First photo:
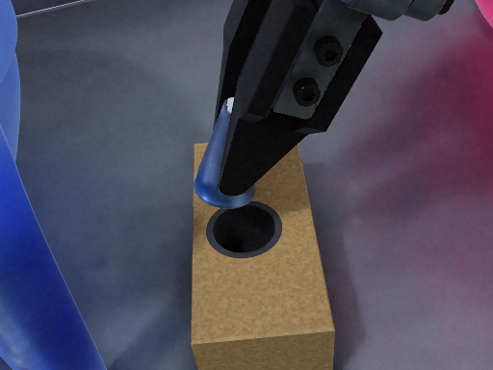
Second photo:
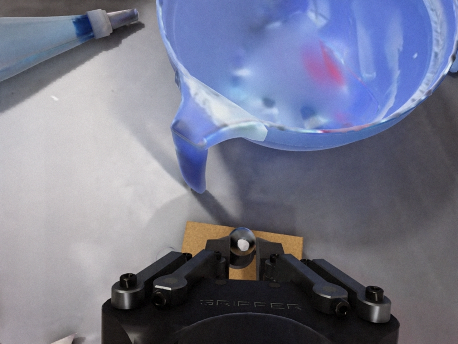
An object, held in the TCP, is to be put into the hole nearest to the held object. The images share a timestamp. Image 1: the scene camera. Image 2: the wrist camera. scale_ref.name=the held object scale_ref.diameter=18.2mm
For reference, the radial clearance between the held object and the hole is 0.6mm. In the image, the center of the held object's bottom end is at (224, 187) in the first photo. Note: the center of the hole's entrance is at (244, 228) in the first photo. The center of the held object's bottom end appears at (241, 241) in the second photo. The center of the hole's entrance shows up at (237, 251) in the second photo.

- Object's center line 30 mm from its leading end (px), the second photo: (243, 244)
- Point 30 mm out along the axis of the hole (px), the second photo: (238, 244)
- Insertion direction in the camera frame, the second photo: [-0.01, 0.35, 0.94]
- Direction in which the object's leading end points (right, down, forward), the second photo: [0.00, 0.13, 0.99]
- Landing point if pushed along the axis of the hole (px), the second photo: (240, 245)
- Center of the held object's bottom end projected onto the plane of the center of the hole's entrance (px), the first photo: (230, 225)
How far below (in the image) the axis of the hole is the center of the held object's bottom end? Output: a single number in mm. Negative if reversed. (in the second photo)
-3.9
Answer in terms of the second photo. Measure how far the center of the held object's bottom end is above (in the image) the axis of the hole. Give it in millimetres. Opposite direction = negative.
3.9
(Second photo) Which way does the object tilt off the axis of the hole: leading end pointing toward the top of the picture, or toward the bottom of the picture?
Up
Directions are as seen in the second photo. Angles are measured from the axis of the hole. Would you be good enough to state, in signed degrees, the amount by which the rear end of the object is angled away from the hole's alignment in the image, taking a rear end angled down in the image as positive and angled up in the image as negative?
+13°
